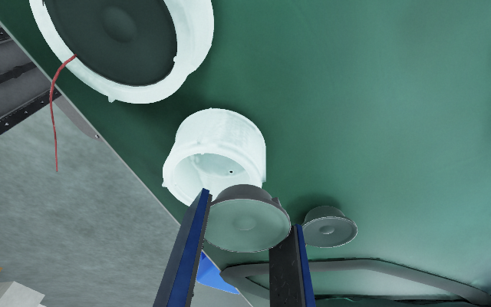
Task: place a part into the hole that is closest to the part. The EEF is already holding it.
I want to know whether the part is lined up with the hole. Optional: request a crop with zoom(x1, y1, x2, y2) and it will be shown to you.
zoom(120, 37, 390, 307)
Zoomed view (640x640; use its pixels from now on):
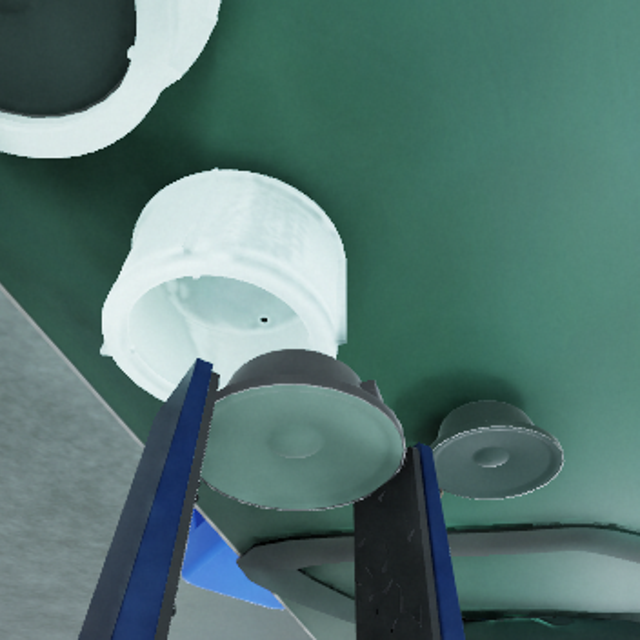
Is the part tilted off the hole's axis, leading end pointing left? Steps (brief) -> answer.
Leading end at (295, 388)
10 mm back along its center line: (294, 421)
If it were straight, that would be at (293, 421)
The difference has a component of 1.7 px right
At about 4.06 px/mm, that's 1.7 / 4.06 = 0.4 mm
Its back end leans asin(0.4 / 10) = 2° that way, so its leading end points left
Answer: Yes
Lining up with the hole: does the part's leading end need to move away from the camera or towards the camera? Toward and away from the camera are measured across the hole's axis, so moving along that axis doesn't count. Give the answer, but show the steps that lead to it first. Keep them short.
Leading end at (295, 388), hole at (218, 348)
Gap along the axis ≈ 7.8 mm
Pushed straight in, it lands at (298, 365)
Its miss has a component of 5.1 px away from the camera
Scale that way ≈ 2.48 px/mm
Offset = 5.1 / 2.48 = 2.1 mm
Answer: Towards
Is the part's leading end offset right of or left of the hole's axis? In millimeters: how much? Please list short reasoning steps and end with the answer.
Leading end at (295, 388), hole at (218, 348)
Gap along the axis ≈ 7.8 mm
Pushed straight in, it lands at (298, 365)
Its miss has a component of 80.9 px right
Scale that way ≈ 3.73 px/mm
Offset = 80.9 / 3.73 = 21.7 mm
Answer: 21.7 mm right
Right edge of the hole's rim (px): (311, 362)
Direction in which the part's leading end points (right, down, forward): [0.02, -0.63, 0.78]
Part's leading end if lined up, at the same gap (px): (213, 371)
